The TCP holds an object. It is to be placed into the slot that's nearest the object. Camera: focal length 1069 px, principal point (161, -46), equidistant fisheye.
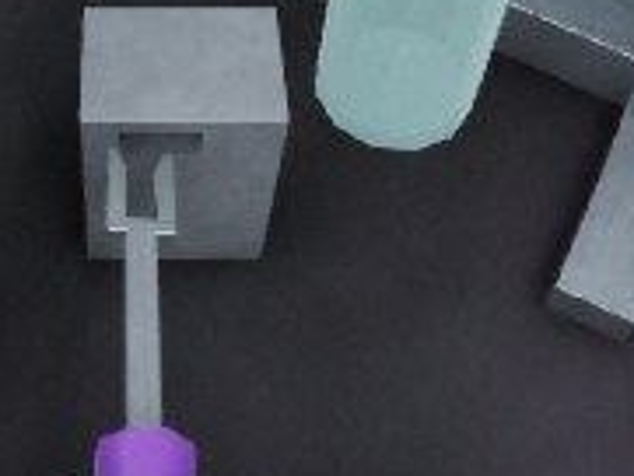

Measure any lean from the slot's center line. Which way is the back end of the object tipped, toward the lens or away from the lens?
Toward the lens

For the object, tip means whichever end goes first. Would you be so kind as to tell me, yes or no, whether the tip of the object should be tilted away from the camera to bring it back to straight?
No

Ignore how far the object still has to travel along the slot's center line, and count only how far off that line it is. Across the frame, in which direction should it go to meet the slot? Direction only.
right
